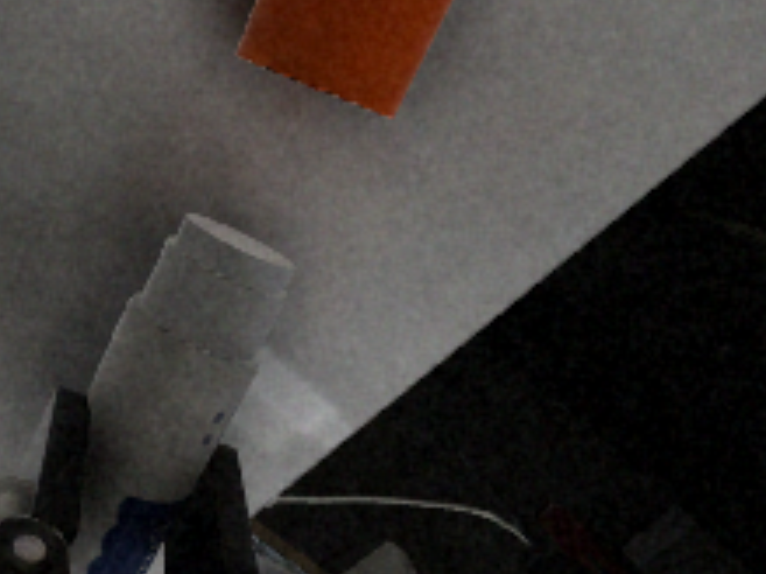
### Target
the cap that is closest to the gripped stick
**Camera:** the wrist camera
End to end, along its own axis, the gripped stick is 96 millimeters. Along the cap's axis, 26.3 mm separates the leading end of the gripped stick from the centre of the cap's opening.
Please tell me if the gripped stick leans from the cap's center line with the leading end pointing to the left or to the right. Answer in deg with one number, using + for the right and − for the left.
+3
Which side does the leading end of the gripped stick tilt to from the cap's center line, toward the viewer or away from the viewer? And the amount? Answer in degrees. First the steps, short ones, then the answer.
If it were straight, the gripped stick would be seen about 102° from end-on
It's seen about 97° from end-on
Its back end leans 102 - 97 = 5° toward the viewer, so its leading end points away from the viewer
=> away, 5°
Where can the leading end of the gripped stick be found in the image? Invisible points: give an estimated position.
(241, 240)
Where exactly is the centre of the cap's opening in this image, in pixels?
(313, 87)
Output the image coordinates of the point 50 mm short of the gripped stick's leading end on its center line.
(127, 467)
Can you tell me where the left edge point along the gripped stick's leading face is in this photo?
(187, 214)
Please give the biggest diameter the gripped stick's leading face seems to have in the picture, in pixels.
121 px
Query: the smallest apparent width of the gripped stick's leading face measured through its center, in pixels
16 px
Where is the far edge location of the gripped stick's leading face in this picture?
(243, 234)
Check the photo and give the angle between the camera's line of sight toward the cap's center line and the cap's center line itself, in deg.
90°
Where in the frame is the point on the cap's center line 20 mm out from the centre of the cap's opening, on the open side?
(262, 205)
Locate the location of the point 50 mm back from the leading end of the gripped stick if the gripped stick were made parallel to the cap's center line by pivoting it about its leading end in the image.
(145, 463)
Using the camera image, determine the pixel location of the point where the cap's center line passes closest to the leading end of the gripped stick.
(247, 238)
